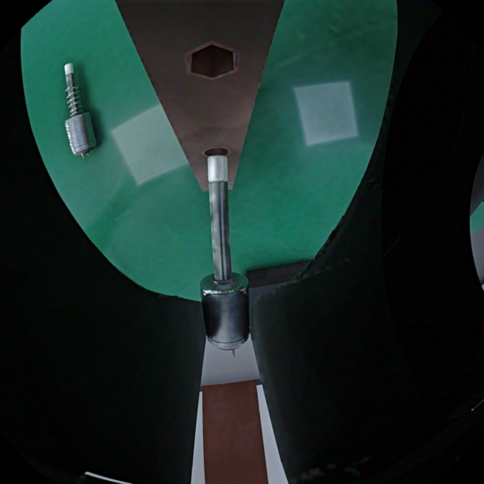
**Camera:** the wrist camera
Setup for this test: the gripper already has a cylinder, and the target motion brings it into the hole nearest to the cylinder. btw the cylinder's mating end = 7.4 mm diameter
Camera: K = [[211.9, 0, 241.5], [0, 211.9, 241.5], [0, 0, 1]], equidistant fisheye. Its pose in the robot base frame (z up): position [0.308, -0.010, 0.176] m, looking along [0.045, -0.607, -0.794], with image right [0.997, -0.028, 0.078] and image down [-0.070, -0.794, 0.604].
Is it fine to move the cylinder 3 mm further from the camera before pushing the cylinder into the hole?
No. Tilt the cylinder's back end 11 deg nearer to the camera, pivoting on its leading end. Then make that move, and guide it straight in.

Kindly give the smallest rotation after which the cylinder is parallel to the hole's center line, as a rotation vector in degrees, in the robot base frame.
[-11, 1, 1]

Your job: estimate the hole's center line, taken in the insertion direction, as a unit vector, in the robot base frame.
[0.00, 0.83, -0.56]

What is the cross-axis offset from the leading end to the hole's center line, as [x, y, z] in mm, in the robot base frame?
[-0.4, -1.7, -2.5]

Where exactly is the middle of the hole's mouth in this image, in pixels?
(216, 152)

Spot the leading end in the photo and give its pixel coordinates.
(217, 156)

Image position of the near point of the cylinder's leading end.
(217, 154)

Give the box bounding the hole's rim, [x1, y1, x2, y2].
[204, 148, 228, 156]

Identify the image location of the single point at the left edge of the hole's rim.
(204, 153)

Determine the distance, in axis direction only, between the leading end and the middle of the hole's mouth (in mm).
3 mm

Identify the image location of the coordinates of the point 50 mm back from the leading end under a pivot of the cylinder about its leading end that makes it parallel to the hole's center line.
(226, 287)

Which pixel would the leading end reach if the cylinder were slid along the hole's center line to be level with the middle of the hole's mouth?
(217, 149)
